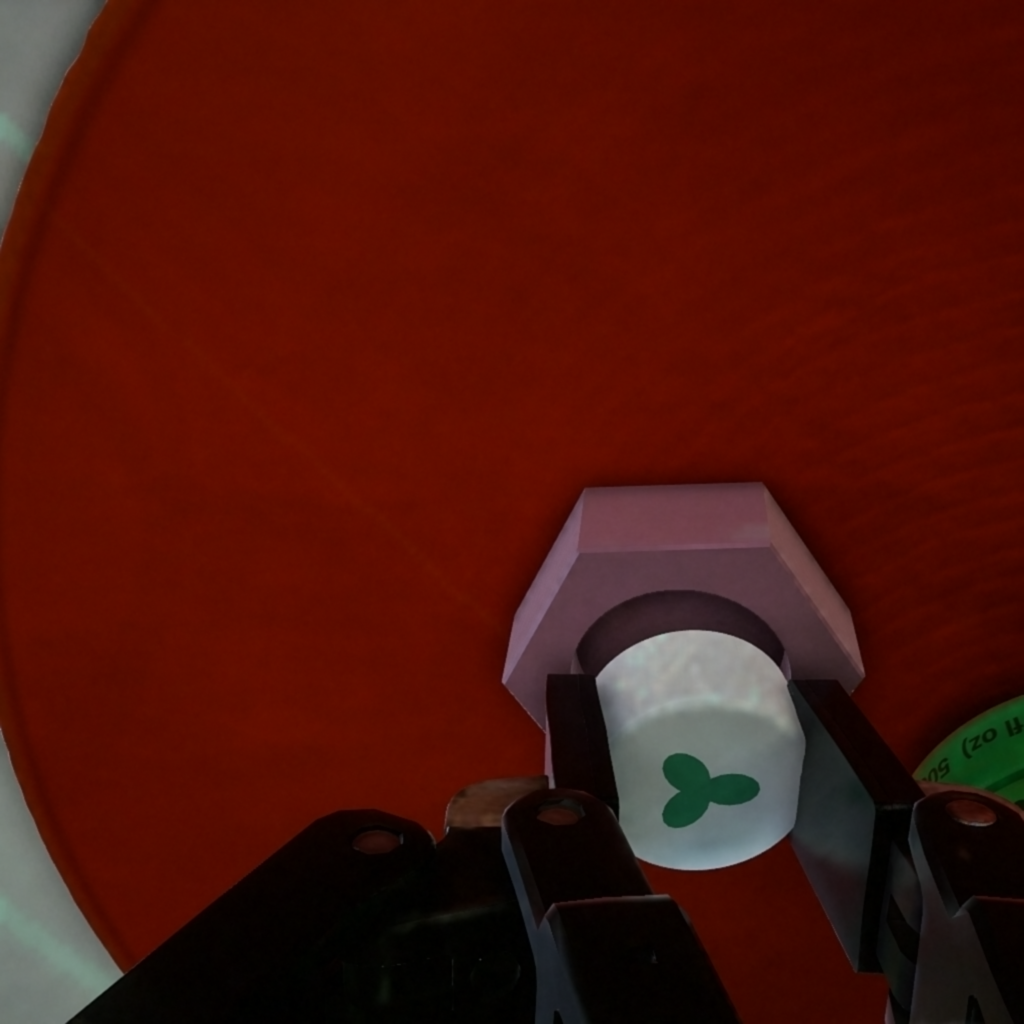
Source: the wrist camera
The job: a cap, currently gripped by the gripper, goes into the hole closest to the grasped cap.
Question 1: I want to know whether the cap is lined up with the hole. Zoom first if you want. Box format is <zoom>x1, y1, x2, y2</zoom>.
<zoom>400, 530, 790, 920</zoom>
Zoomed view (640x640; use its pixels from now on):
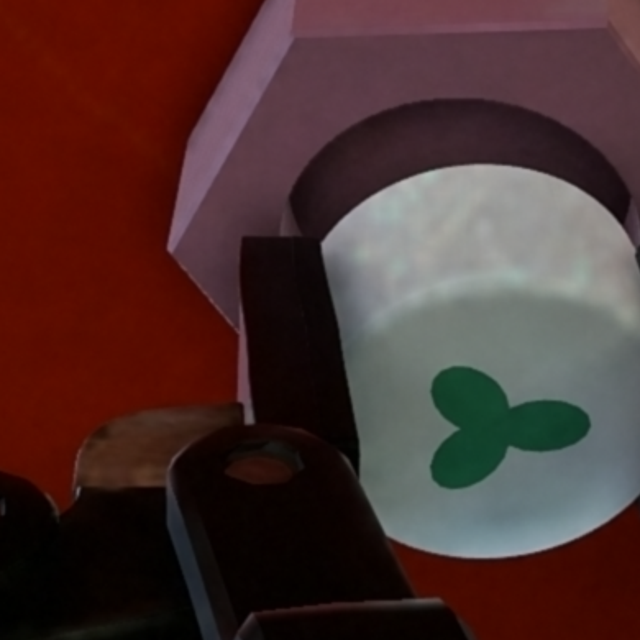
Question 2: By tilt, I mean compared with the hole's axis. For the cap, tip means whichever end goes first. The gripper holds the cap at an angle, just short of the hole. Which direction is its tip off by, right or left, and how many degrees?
Left, 7 degrees
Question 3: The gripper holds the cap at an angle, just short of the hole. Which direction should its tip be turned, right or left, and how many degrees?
Right, 7 degrees
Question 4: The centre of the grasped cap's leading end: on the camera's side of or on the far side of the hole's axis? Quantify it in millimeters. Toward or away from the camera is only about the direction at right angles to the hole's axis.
3 mm to the far side
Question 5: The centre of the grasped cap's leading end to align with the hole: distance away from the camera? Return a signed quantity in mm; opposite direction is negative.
-3
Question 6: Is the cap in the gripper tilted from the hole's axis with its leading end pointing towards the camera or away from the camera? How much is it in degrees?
1 degree away
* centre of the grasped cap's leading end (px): [469, 303]
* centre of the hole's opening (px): [458, 248]
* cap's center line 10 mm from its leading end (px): [486, 376]
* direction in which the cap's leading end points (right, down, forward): [-0.01, -0.47, 0.88]
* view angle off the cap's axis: 38 degrees
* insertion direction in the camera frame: [0.11, -0.49, 0.87]
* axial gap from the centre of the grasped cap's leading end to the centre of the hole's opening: 4 mm
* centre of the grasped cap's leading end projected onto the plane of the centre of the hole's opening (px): [468, 272]
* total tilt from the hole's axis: 7 degrees
